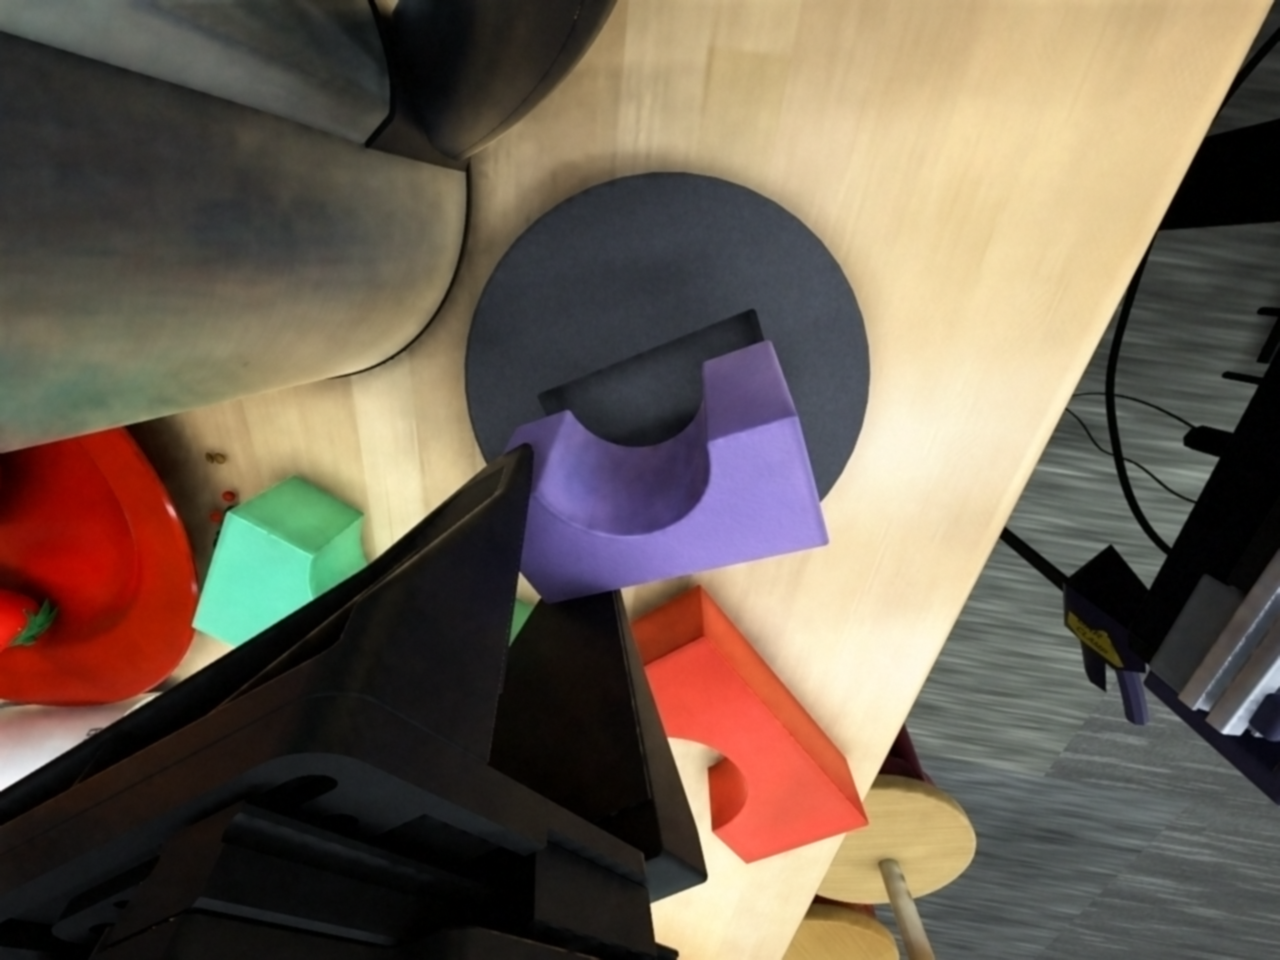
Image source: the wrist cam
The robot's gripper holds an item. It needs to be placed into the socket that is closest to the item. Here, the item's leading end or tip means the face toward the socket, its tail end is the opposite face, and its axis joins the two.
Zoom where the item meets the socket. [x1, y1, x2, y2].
[470, 200, 940, 670]
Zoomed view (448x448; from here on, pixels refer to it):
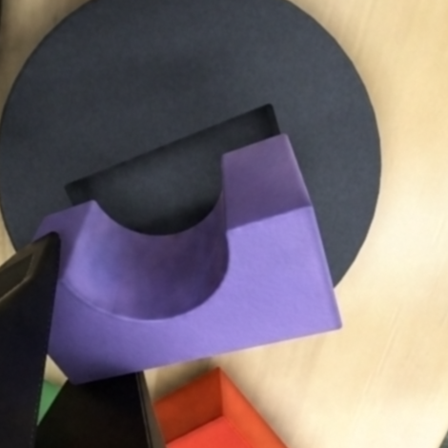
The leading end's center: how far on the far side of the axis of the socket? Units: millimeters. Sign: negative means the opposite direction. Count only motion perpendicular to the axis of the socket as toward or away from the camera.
0.1
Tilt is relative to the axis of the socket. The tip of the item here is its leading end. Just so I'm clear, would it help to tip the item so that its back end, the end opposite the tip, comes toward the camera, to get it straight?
Yes
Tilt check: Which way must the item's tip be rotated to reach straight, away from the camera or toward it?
The tip must be rotated 14° away from the camera.
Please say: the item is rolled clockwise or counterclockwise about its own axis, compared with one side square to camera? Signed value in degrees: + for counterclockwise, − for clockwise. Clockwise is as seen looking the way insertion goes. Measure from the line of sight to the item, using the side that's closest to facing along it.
27
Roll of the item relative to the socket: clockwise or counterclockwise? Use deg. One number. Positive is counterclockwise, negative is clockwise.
0
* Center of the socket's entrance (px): [182, 198]
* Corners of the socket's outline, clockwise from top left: [62, 185], [271, 102], [303, 211], [108, 278]
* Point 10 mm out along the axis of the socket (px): [181, 206]
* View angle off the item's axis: 33°
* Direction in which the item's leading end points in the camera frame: [0.08, -0.62, 0.78]
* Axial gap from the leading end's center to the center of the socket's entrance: 32.4 mm
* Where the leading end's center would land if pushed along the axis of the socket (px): [180, 198]
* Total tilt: 14°
